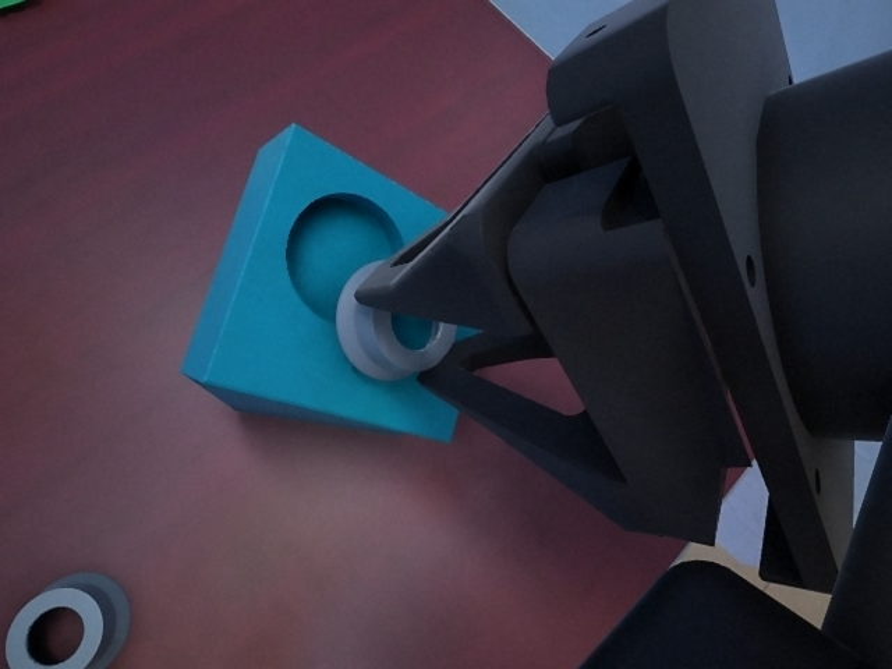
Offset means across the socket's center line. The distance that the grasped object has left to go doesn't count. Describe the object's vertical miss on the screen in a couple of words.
Too far down
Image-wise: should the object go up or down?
Up
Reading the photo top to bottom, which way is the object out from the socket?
Toward the bottom
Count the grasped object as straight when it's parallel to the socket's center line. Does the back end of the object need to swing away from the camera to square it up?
No
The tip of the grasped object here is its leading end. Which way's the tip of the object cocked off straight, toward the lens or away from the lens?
Toward
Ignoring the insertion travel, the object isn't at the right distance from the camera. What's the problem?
It's too far from the camera.
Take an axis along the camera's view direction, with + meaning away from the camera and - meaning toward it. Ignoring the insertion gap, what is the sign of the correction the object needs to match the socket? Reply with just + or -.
-
